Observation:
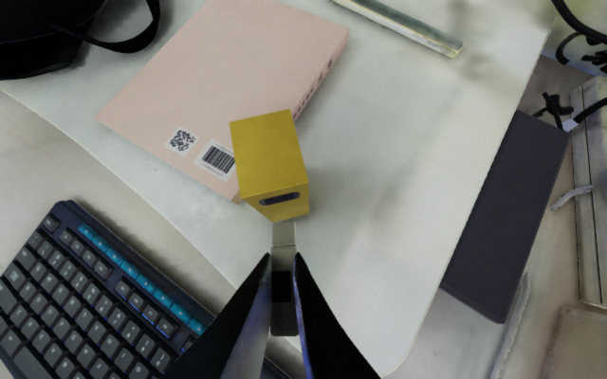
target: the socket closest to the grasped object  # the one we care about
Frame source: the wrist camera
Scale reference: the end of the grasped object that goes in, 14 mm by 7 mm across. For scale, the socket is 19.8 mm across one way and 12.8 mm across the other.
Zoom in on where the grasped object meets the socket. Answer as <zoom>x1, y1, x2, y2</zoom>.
<zoom>180, 160, 350, 330</zoom>
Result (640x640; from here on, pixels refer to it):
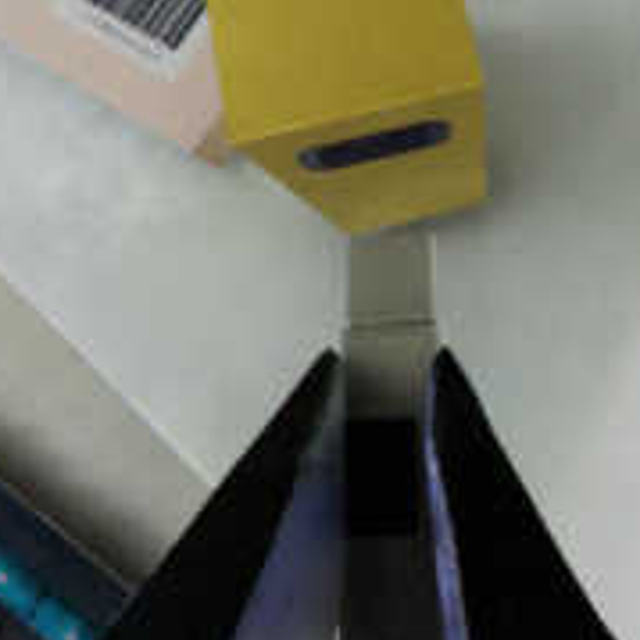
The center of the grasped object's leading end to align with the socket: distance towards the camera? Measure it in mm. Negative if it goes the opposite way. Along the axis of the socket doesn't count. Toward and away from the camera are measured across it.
+5.1
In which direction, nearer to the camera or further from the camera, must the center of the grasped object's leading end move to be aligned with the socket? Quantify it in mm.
nearer, 5.1 mm
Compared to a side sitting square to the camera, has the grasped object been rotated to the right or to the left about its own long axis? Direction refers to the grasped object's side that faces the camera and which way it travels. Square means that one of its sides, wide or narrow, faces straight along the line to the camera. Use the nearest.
left
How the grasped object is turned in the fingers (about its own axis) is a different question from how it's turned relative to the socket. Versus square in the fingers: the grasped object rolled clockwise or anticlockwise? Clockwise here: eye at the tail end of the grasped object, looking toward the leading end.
anticlockwise
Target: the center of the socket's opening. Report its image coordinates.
(377,147)
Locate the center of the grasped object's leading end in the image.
(392,236)
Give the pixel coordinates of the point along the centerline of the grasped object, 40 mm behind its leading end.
(396,549)
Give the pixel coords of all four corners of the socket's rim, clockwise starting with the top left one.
(298,152), (442,118), (446,142), (318,172)
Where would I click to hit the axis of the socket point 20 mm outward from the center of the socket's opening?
(406,286)
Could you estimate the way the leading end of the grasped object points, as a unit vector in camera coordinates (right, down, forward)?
[-0.04, -0.94, 0.33]
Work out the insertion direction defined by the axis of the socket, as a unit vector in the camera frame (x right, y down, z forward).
[-0.23, -0.93, 0.29]
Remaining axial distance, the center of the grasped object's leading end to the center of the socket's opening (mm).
12.1 mm
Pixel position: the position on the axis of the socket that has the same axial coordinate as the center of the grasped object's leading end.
(394,230)
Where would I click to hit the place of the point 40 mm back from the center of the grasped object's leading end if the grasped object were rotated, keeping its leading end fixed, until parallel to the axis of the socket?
(454,538)
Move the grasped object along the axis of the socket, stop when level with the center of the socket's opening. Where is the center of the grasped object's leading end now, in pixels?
(375,156)
